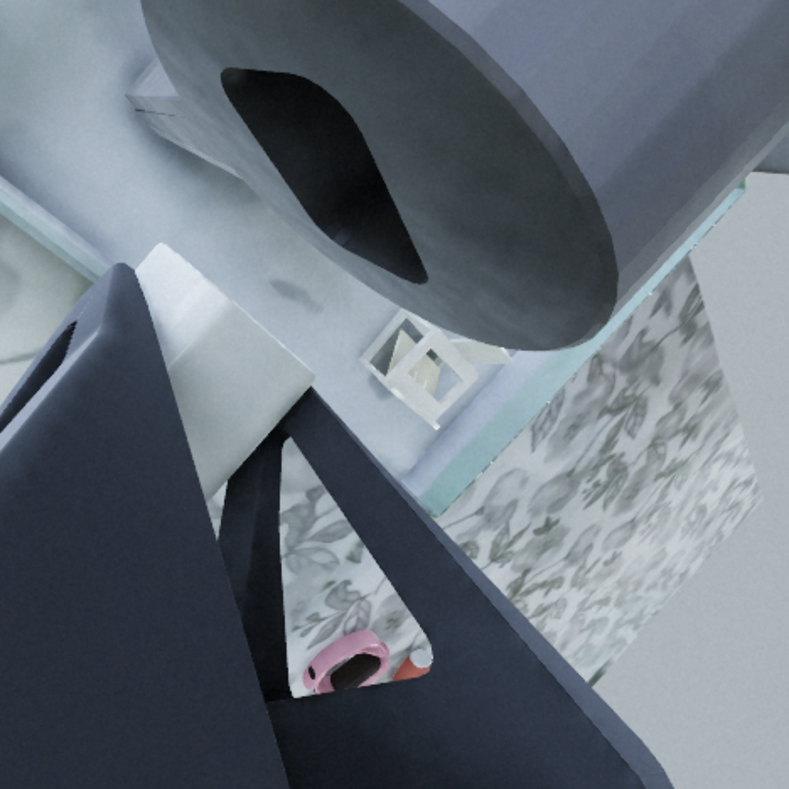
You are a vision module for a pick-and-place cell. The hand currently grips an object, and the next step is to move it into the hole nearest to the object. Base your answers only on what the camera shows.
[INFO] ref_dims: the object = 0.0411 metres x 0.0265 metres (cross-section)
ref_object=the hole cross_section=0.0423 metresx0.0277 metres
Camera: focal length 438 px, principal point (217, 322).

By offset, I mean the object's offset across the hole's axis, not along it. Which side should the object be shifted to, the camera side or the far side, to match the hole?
The camera side, 23 mm.
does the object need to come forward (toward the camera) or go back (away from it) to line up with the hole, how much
forward, 23 mm
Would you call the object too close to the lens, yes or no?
No
